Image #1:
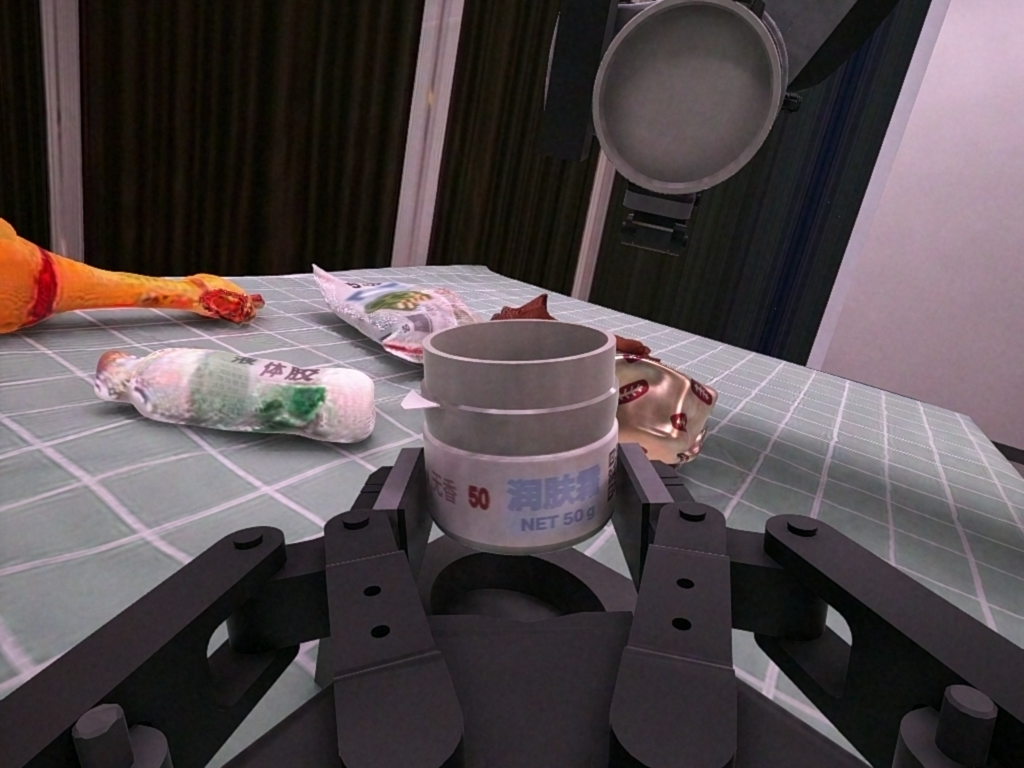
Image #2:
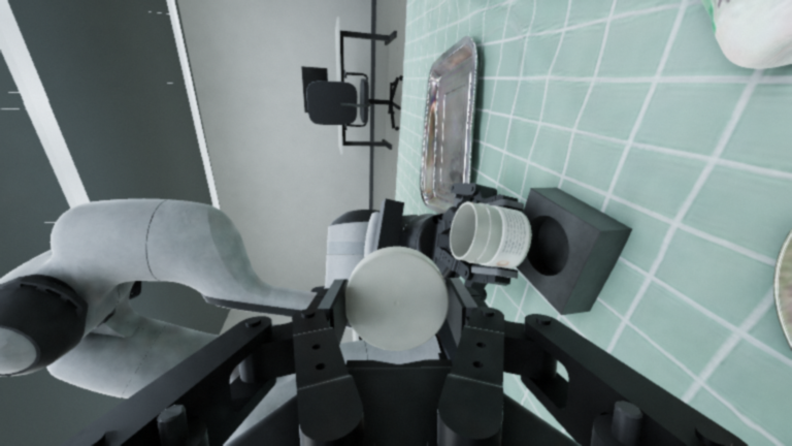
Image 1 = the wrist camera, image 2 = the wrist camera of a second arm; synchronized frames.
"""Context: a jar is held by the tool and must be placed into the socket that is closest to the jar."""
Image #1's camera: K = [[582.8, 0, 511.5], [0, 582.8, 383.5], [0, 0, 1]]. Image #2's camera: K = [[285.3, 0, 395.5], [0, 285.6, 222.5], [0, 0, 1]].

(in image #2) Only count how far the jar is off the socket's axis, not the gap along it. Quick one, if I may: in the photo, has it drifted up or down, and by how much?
Up, 6.2 mm
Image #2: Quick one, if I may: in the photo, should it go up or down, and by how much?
Down, 6.2 mm
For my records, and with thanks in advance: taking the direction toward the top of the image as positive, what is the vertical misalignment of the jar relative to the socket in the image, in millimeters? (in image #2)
+6.2 mm
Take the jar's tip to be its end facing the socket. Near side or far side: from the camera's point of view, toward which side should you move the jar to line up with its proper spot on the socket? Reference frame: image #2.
Far side
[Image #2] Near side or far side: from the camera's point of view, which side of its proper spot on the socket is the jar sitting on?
Near side
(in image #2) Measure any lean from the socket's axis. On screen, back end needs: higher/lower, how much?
Lower, 12.7°
